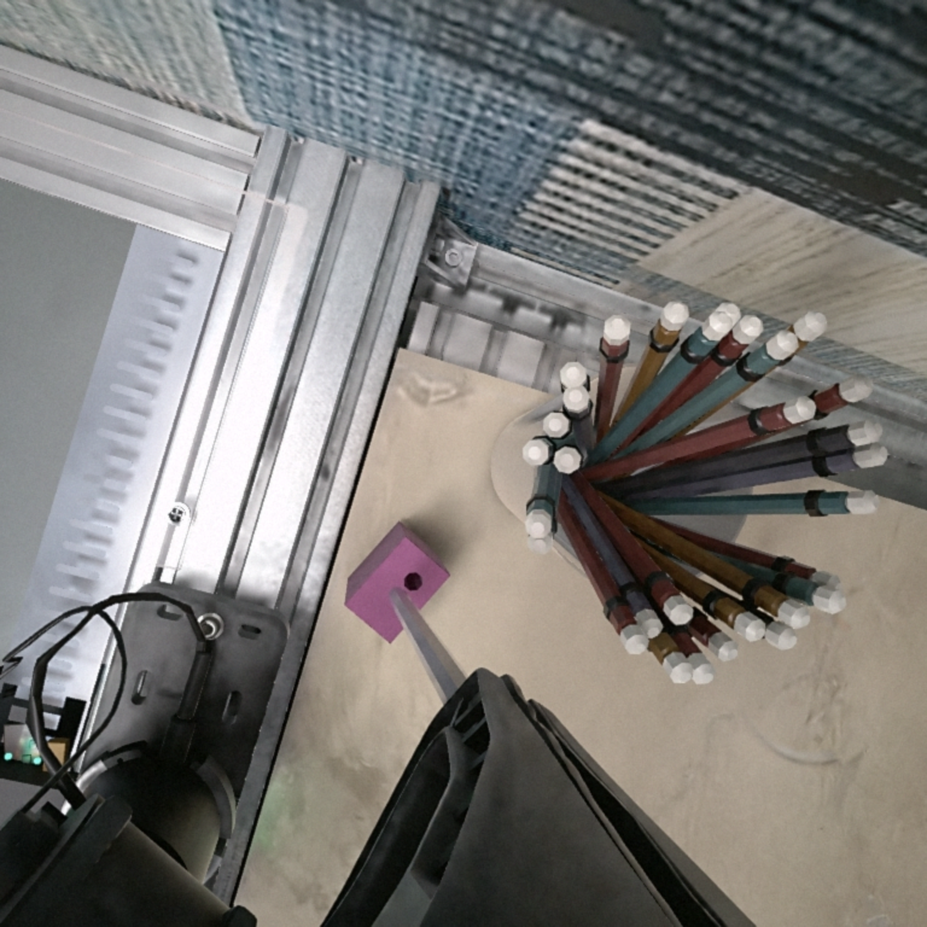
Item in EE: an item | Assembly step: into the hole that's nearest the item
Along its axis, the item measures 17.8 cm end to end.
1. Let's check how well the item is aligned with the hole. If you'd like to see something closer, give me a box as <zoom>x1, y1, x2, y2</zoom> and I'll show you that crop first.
<zoom>330, 540, 460, 670</zoom>
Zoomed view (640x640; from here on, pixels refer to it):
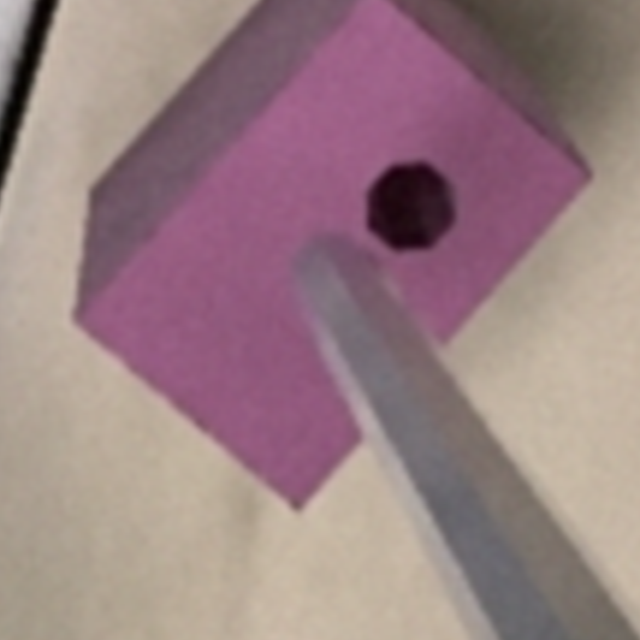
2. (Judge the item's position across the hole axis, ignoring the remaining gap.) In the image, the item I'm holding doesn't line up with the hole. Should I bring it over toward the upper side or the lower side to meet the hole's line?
upper
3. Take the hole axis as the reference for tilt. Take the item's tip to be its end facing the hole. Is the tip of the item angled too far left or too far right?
Too far left
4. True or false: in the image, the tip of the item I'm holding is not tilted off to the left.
False
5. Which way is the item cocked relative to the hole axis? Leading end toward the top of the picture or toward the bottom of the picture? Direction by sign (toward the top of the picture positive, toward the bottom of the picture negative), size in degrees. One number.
-5
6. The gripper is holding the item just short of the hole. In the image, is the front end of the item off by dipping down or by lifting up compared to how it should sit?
down
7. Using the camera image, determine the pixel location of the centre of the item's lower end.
(331, 273)
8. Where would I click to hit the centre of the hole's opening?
(410, 206)
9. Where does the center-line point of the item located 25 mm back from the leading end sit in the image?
(361, 321)
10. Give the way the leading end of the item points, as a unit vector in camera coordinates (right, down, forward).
[-0.19, 0.05, 0.98]
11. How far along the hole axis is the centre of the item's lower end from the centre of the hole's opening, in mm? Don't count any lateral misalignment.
Unclear from nearly end-on: roughly 4 to 34 mm. A side view would settle it.
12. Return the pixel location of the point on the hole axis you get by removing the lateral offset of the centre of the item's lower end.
(427, 255)
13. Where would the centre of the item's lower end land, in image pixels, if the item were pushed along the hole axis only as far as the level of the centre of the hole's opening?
(321, 223)
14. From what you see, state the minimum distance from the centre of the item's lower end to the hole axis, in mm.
8
